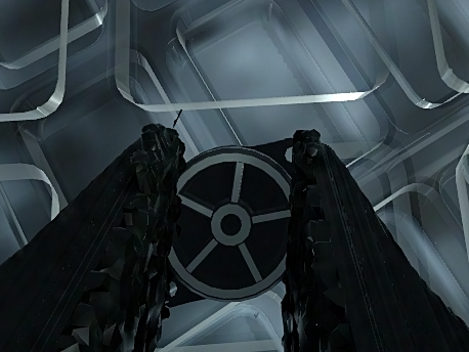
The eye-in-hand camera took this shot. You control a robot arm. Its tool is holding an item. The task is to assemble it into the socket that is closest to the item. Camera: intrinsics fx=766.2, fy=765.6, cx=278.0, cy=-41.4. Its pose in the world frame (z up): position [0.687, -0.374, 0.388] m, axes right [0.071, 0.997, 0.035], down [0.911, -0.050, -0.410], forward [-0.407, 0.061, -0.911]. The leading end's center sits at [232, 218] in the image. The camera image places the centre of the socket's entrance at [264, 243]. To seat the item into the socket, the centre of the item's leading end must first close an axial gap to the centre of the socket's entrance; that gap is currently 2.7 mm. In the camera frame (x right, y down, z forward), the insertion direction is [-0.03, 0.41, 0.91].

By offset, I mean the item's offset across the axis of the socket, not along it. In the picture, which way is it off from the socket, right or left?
left
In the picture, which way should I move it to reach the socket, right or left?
right
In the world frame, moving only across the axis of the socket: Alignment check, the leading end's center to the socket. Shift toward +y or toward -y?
+y
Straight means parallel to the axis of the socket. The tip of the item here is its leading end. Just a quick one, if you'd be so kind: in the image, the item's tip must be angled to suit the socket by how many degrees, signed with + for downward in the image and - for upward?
+12.4°
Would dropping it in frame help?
Yes
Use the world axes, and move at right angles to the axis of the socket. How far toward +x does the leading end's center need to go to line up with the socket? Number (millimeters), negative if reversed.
3.3
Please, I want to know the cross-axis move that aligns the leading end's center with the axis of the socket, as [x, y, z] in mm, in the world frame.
[3.3, 4.1, 0.0]
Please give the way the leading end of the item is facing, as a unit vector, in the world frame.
[-0.21, 0.02, -0.98]
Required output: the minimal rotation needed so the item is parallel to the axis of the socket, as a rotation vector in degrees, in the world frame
[-1, -12, 0]
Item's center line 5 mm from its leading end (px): [231, 223]
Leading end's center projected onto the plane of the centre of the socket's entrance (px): [233, 220]
